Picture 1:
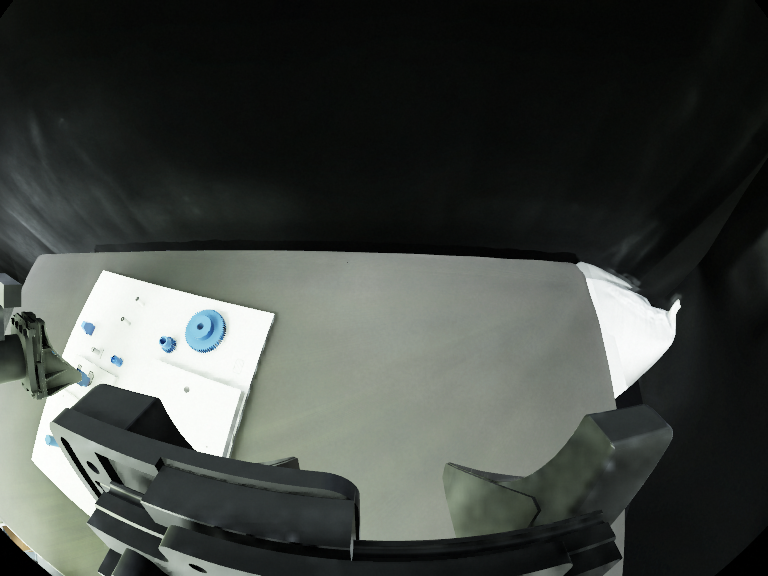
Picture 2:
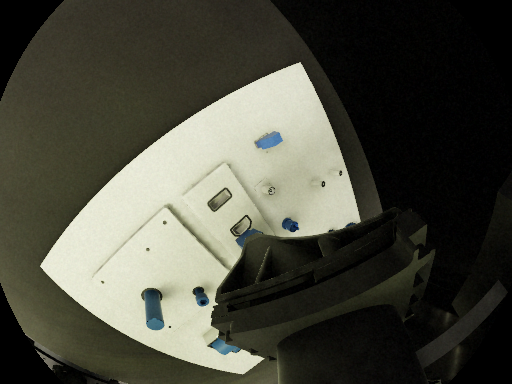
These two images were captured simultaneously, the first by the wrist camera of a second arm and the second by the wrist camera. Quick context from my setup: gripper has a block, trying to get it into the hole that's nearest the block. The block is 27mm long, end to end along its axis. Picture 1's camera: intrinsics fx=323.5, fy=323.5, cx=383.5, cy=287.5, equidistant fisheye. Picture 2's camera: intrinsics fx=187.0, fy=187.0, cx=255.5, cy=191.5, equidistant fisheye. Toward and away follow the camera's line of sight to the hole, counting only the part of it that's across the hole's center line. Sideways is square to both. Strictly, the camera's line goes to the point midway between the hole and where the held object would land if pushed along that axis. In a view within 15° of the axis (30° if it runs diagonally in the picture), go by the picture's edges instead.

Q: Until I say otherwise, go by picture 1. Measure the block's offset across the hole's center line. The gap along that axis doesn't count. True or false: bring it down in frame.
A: False
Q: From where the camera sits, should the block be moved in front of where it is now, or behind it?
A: behind
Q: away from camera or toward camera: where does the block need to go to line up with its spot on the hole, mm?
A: away from camera, 4.9 mm
